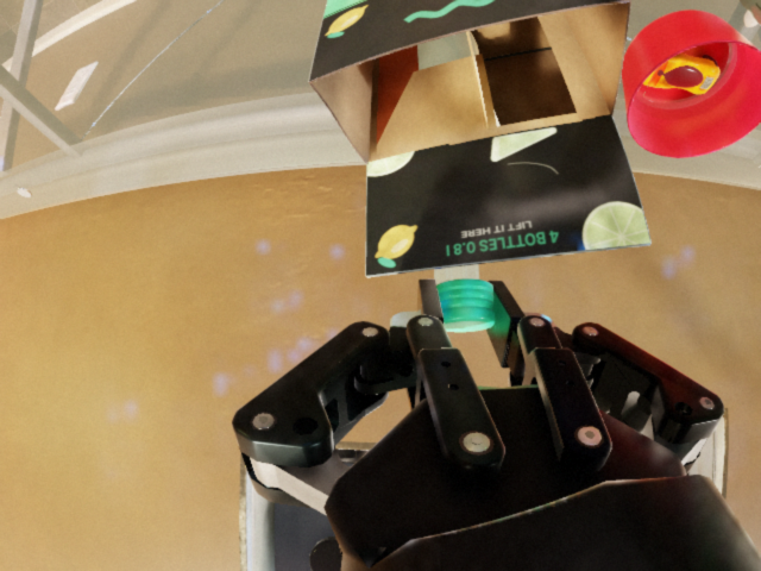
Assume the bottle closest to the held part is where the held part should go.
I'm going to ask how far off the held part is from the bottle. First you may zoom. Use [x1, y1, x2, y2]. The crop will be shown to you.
[390, 250, 510, 370]
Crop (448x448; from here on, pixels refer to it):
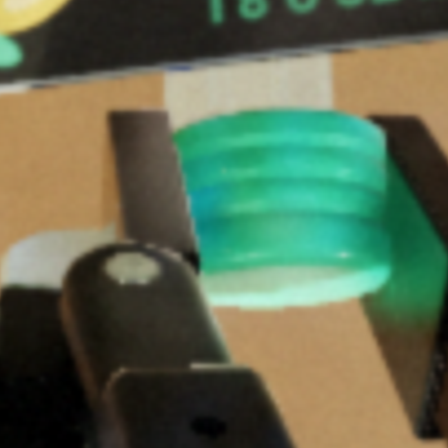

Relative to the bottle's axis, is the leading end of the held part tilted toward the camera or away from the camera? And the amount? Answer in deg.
0°
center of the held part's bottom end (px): (273, 141)
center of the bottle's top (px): (251, 129)
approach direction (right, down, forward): [0.02, -0.95, 0.30]
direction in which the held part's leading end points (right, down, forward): [0.02, -0.95, 0.31]
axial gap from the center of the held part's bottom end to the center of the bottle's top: 2.4 mm
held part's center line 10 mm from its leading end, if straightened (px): (276, 227)
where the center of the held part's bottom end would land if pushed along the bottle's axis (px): (272, 121)
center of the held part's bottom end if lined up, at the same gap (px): (252, 149)
